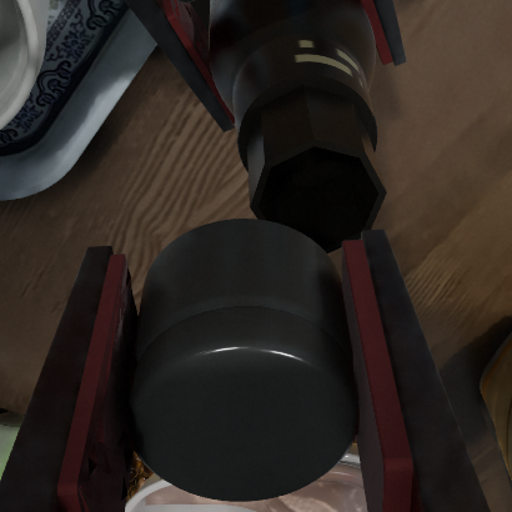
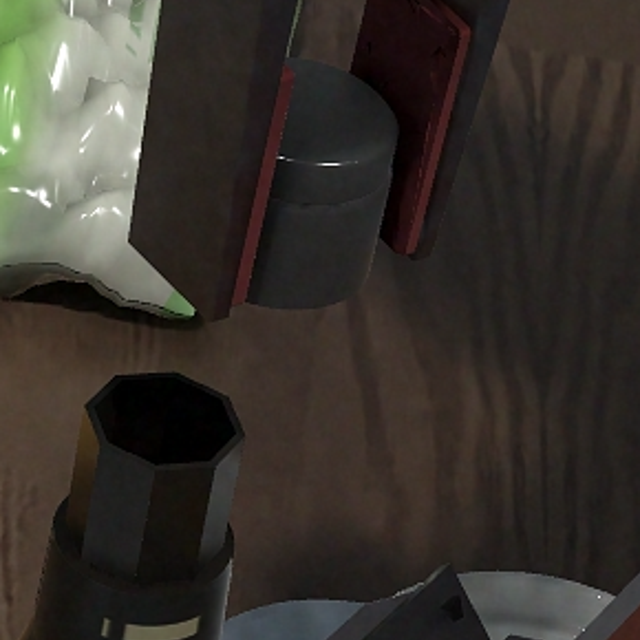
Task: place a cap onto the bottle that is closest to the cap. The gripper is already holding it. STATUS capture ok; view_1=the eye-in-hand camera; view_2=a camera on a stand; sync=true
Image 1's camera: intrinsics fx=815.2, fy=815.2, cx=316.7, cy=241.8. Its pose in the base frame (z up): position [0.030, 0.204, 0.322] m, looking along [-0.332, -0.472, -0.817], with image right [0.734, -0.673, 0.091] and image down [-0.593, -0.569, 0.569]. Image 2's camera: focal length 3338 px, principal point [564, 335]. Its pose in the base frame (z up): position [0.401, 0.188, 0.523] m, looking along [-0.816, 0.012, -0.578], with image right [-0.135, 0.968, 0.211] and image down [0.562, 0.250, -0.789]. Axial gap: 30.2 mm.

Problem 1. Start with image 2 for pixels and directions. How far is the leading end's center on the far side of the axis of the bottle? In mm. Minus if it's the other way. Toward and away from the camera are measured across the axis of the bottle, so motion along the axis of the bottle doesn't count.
9
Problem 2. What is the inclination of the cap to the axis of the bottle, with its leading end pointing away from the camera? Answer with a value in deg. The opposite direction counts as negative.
0
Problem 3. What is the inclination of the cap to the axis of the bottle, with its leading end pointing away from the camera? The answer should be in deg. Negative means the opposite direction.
0
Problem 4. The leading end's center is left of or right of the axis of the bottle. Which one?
right
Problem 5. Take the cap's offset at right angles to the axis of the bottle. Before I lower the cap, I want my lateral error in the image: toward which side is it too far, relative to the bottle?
The right.
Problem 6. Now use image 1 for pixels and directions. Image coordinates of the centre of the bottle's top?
[318, 200]
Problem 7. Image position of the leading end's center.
[243, 302]
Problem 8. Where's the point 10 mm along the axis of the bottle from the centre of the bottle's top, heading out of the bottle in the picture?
[323, 230]
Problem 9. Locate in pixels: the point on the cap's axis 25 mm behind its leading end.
[244, 422]
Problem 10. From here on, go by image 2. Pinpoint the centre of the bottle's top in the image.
[165, 419]
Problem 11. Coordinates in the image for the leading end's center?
[272, 249]
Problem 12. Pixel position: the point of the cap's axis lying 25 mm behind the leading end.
[300, 117]
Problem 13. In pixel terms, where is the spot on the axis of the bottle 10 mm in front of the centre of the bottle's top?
[174, 370]
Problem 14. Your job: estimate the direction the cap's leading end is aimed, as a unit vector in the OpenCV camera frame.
[-0.22, 0.79, 0.57]
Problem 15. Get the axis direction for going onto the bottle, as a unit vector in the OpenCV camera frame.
[-0.21, 0.79, 0.58]
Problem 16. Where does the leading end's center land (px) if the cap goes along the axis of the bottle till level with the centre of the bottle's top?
[242, 399]
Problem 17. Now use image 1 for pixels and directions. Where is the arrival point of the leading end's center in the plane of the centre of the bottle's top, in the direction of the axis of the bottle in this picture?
[240, 200]
